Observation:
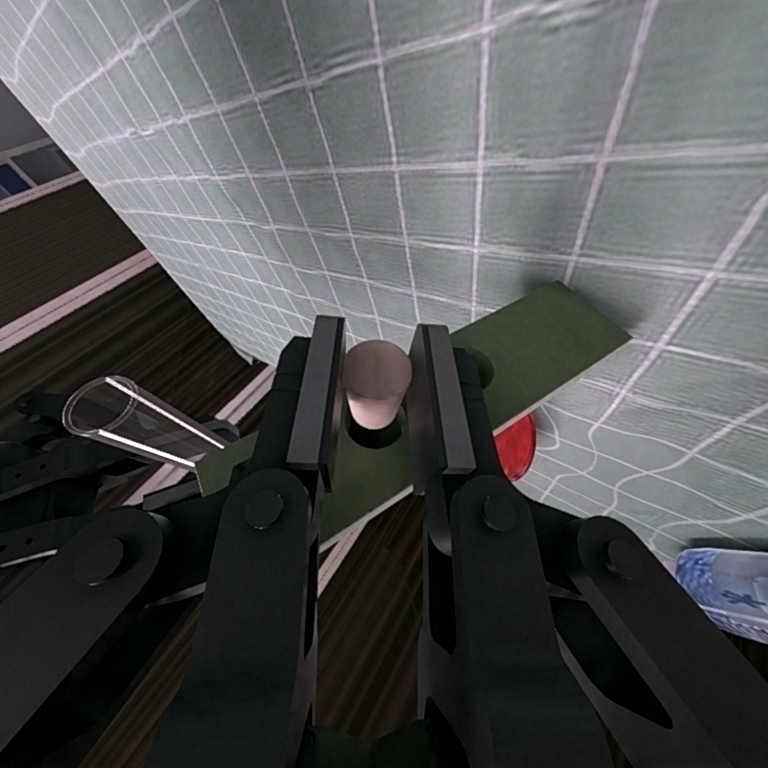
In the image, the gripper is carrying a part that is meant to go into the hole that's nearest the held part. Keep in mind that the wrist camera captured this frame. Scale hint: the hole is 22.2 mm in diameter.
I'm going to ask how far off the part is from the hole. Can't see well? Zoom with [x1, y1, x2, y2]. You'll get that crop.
[330, 320, 460, 450]
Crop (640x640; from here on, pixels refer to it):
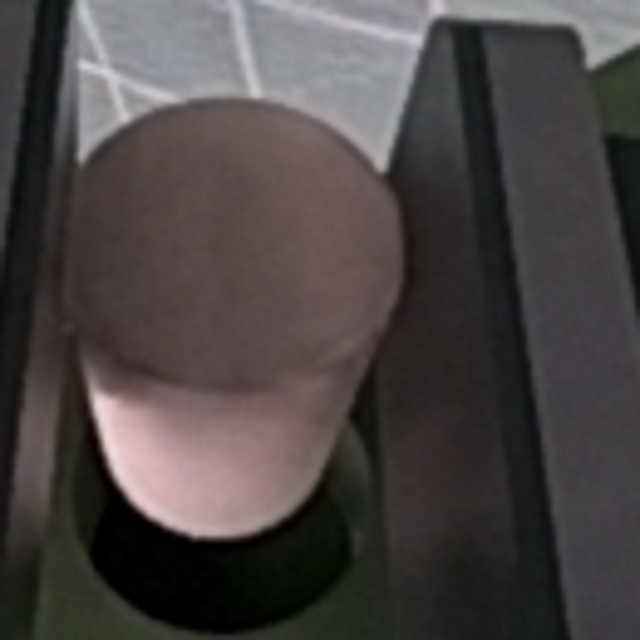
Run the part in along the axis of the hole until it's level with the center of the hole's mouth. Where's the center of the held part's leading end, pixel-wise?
(217, 464)
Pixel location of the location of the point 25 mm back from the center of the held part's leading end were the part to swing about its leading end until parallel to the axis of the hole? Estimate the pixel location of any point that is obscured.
(215, 249)
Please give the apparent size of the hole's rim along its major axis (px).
300 px
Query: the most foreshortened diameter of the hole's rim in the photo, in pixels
279 px
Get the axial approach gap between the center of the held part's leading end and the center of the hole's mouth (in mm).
5.3 mm
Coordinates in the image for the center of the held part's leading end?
(217, 434)
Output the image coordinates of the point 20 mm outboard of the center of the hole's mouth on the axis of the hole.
(221, 363)
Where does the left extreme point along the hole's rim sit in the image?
(71, 488)
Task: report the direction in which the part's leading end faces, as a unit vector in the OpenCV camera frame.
[-0.06, 0.49, 0.87]
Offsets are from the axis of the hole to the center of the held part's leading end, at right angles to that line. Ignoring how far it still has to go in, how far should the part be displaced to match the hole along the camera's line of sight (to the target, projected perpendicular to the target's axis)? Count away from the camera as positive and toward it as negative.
-1.8 mm
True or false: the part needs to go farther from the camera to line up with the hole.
False
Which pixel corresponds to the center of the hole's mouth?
(222, 486)
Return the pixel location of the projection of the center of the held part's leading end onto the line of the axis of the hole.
(221, 458)
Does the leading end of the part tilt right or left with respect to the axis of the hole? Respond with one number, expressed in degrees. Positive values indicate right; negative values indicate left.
-2
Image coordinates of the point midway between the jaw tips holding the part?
(241, 217)
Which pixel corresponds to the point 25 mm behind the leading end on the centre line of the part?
(229, 248)
